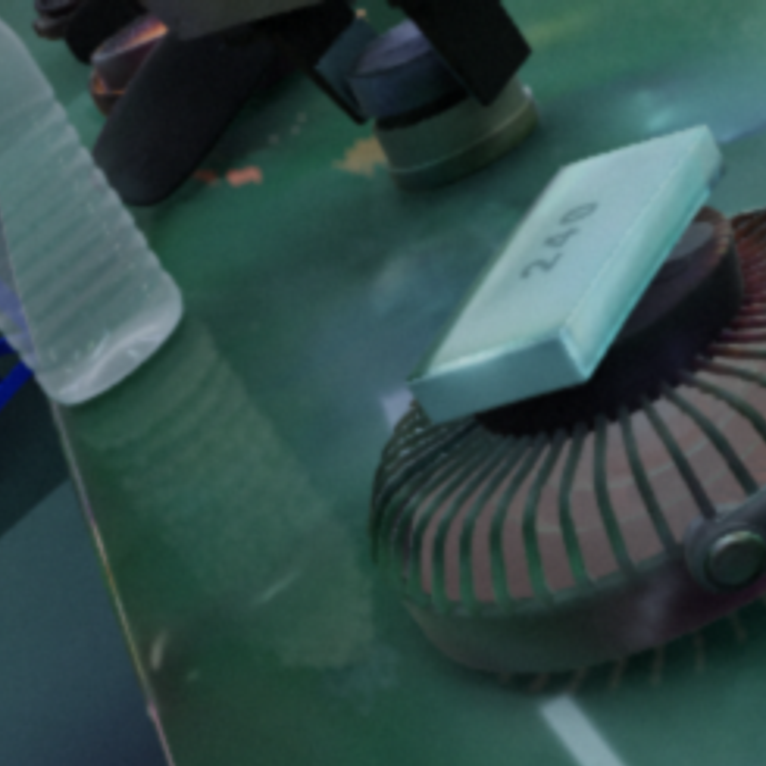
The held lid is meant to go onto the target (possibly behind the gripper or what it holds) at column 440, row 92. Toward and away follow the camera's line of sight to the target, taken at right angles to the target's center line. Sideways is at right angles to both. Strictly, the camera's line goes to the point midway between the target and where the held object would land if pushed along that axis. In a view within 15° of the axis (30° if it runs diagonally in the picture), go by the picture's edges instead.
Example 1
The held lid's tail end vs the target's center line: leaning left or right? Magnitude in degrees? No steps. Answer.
0°

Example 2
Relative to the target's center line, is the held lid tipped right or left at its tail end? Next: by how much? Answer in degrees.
0°

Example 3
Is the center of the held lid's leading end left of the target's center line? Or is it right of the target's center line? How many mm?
right, 2.0 mm

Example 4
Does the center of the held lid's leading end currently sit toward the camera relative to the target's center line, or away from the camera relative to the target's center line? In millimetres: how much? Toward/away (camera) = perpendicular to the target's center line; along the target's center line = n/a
Can't tell exactly from this view: somewhere between 2.0 mm toward and 18.0 mm away. I'd look again from closer, or from another side.

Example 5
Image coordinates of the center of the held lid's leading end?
(437, 72)

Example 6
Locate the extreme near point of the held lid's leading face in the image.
(447, 93)

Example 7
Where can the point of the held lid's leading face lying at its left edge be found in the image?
(363, 112)

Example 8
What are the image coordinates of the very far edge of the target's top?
(433, 75)

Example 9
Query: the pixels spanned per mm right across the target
2.7

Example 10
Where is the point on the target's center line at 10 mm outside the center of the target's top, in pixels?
(431, 73)

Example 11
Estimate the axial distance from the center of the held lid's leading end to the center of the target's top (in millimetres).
8.4 mm

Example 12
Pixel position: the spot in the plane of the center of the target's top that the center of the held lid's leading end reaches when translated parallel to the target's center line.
(445, 88)

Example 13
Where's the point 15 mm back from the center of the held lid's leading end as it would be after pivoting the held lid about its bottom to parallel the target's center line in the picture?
(424, 44)
